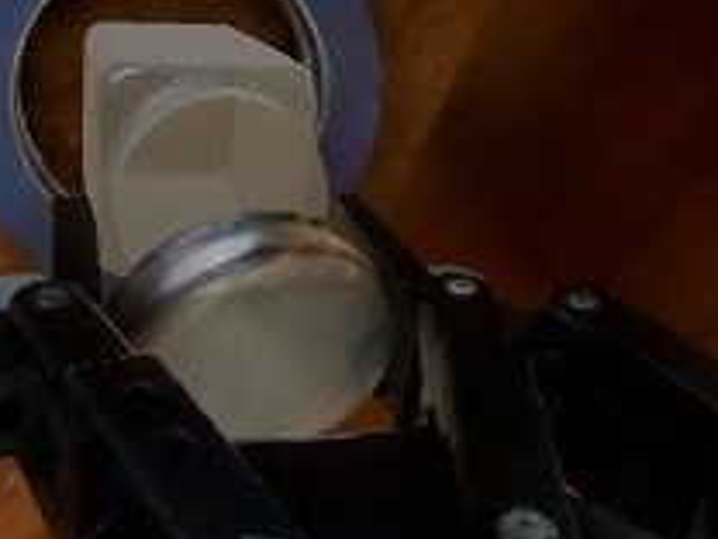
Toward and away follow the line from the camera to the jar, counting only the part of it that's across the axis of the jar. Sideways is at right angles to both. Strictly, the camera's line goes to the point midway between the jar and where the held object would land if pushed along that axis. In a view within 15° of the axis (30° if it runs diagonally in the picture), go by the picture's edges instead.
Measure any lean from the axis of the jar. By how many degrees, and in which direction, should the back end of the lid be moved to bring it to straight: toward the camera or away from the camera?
19°, toward the camera

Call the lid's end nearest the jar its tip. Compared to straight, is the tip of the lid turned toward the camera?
Yes

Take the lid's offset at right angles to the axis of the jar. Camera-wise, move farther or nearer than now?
Nearer

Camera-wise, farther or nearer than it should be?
Farther
